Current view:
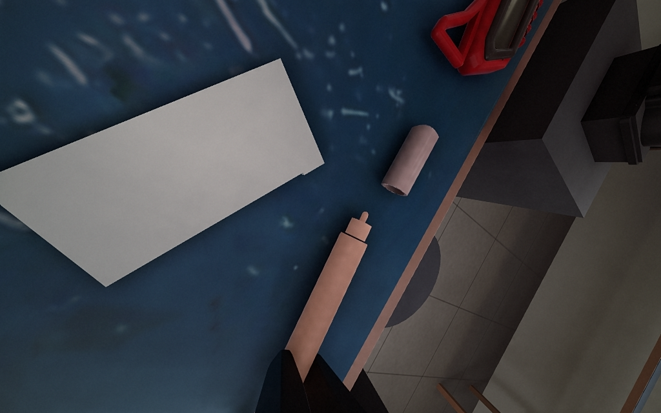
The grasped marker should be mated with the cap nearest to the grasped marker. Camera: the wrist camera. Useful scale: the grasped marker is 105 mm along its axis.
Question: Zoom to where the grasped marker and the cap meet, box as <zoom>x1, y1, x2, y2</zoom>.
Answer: <zoom>290, 160, 440, 310</zoom>
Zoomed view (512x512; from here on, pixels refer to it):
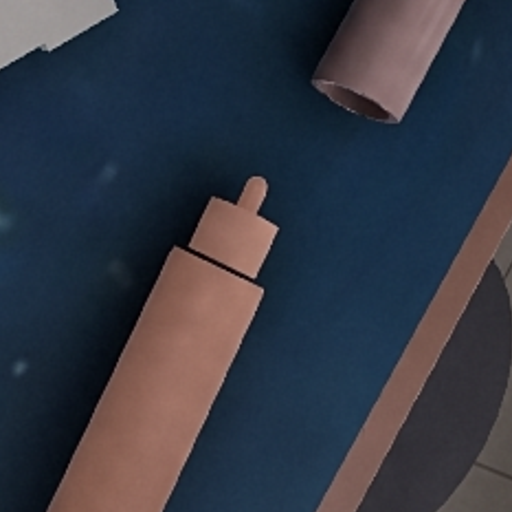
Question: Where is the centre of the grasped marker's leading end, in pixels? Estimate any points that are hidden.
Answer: (261, 177)
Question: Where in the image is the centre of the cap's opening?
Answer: (353, 101)
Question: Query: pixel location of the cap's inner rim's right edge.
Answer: (389, 119)
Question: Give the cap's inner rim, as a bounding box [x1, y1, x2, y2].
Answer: [319, 82, 389, 120]
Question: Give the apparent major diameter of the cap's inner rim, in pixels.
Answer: 76 px
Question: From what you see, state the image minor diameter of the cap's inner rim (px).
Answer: 17 px
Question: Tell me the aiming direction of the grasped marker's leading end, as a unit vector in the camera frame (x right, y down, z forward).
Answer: [0.44, -0.89, 0.09]
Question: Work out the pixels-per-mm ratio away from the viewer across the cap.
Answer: 1.8
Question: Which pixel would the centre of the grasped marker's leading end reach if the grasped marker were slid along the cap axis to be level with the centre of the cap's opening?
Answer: (317, 74)
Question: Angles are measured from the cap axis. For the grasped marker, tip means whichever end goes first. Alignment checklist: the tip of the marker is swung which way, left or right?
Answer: left
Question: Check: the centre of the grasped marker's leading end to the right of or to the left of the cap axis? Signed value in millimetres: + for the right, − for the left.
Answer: -6
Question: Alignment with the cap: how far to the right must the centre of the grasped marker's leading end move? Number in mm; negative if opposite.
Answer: 6
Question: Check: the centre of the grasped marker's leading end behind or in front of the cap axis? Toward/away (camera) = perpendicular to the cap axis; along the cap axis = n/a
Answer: In front
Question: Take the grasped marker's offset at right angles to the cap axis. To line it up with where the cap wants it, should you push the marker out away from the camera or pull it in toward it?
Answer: Push out
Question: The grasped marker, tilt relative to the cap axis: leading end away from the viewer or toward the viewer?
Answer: Away
